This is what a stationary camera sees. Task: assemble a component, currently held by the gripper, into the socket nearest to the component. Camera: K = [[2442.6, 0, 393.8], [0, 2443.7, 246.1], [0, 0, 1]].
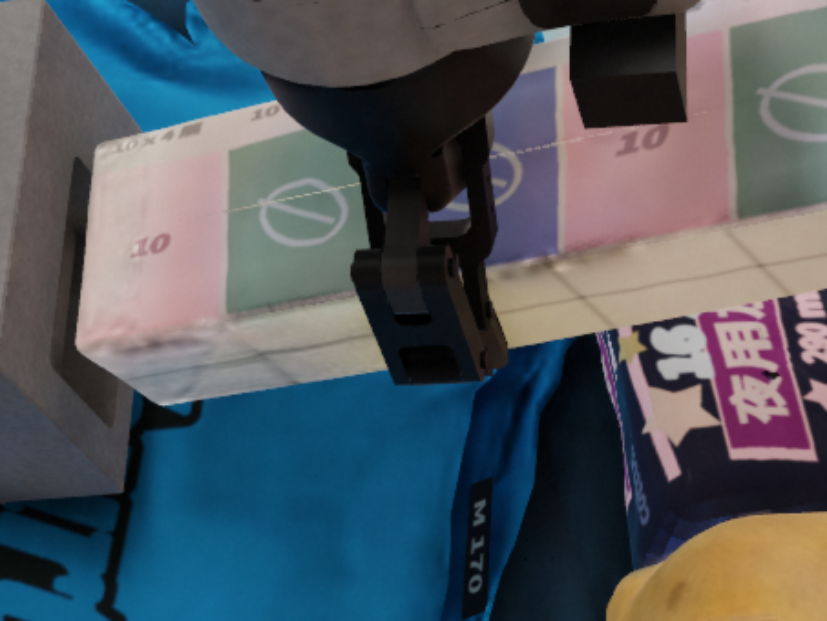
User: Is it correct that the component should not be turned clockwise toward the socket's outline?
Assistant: No
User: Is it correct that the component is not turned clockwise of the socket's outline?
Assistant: Yes
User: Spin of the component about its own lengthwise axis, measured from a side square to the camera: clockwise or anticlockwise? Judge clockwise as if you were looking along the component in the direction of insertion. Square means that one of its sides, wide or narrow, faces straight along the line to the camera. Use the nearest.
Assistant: clockwise
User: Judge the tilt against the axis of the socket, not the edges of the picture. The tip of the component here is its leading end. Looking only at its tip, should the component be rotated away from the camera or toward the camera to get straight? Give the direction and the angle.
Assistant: Toward the camera, 12°
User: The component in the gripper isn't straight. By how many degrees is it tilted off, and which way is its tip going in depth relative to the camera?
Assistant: 12°, tip away from the camera
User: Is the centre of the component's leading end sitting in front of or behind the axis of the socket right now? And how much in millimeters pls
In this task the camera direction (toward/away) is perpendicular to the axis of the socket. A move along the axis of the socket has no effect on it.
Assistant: in front, 6 mm
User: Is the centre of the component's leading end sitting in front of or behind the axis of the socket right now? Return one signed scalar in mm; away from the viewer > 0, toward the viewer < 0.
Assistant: -6
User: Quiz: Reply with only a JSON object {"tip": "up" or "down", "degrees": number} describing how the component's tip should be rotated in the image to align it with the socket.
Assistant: {"tip": "up", "degrees": 5}
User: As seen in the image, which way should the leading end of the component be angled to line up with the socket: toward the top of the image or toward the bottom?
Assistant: top
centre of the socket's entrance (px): x=93, y=292
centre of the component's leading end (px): x=123, y=276
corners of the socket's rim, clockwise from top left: x=74, y=151, x=134, y=226, x=112, y=432, x=48, y=365
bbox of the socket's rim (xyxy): [48, 151, 134, 432]
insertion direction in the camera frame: [-0.96, 0.10, 0.27]
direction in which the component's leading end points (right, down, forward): [-0.87, 0.18, 0.46]
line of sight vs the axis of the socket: 67°
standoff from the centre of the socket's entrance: 14 mm
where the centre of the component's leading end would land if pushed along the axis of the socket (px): x=84, y=280
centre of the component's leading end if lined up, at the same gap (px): x=132, y=288
